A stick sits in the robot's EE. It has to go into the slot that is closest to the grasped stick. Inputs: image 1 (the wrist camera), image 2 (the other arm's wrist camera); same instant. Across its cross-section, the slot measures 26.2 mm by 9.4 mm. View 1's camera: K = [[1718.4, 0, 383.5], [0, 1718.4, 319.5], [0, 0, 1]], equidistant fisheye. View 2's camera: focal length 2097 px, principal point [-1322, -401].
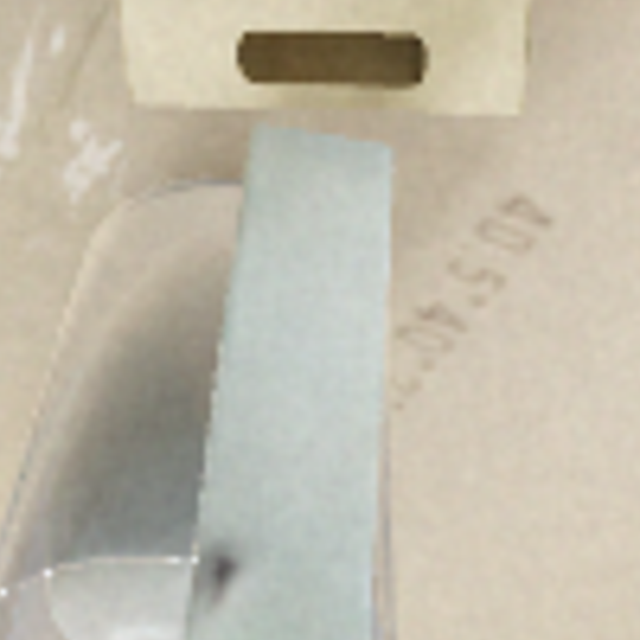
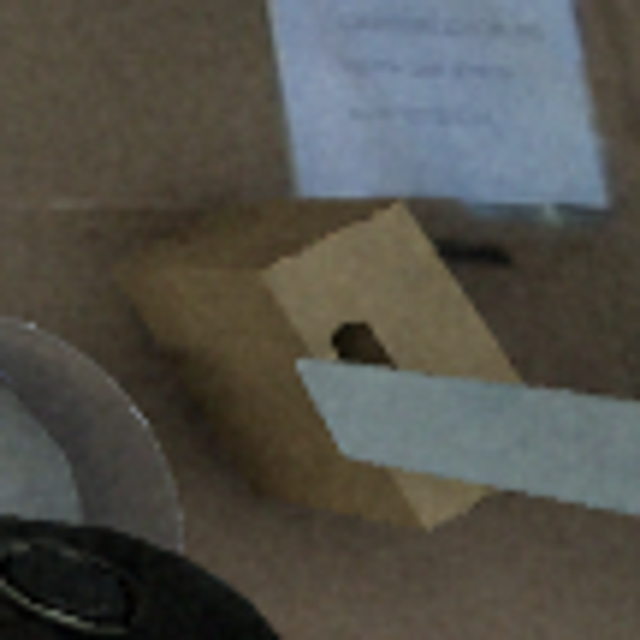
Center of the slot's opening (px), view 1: [331, 58]
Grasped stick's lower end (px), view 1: [322, 141]
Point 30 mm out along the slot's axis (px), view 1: [315, 206]
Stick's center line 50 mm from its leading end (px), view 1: [292, 416]
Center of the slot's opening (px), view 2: [382, 384]
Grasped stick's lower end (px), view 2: [326, 407]
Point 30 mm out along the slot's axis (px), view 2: [489, 397]
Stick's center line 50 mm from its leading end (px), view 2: [501, 433]
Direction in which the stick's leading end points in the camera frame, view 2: [0.10, 0.27, 0.96]
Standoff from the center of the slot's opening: 1.5 mm
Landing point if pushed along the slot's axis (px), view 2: [321, 406]
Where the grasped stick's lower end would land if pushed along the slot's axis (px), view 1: [322, 134]
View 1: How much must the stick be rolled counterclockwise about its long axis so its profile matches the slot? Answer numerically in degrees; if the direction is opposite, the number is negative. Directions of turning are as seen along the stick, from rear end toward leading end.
7
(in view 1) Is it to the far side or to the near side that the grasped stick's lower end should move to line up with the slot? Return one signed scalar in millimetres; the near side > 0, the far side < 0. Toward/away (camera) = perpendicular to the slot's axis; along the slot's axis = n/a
13.7
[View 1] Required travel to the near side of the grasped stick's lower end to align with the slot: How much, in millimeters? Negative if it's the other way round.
13.7
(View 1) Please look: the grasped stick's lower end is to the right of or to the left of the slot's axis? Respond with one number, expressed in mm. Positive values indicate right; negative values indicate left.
-0.1
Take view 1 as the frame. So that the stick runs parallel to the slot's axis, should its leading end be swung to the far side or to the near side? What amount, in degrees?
Far side, 1°
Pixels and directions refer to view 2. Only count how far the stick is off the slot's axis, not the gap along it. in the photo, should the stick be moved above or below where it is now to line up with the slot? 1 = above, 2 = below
1
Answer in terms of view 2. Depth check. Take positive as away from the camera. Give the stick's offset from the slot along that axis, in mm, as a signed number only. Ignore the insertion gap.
-12.4
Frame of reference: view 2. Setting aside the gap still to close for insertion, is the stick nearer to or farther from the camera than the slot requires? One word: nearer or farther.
nearer
